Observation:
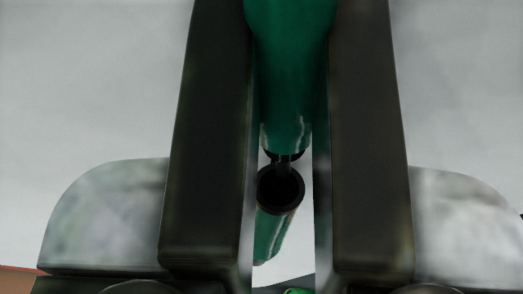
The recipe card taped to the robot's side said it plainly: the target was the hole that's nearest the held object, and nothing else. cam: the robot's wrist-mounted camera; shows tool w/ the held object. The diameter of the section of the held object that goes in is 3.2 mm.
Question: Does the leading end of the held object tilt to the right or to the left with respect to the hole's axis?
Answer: right
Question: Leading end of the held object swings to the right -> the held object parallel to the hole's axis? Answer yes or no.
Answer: no
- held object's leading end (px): (283, 171)
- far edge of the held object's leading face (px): (285, 164)
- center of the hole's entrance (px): (279, 187)
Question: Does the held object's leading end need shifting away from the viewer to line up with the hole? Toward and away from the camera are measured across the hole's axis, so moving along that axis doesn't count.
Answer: no
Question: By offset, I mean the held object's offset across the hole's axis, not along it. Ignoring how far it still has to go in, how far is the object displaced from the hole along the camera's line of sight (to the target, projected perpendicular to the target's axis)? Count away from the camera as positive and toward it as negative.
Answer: +3.4 mm
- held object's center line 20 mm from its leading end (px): (284, 131)
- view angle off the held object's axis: 20°
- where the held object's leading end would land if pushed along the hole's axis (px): (282, 173)
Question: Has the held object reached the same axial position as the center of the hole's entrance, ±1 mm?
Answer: yes
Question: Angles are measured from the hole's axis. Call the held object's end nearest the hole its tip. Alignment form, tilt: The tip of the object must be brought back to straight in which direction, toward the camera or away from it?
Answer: The tip must be brought back 7° toward the camera.
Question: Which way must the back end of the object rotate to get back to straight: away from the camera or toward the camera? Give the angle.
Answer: Away from the camera, 7°
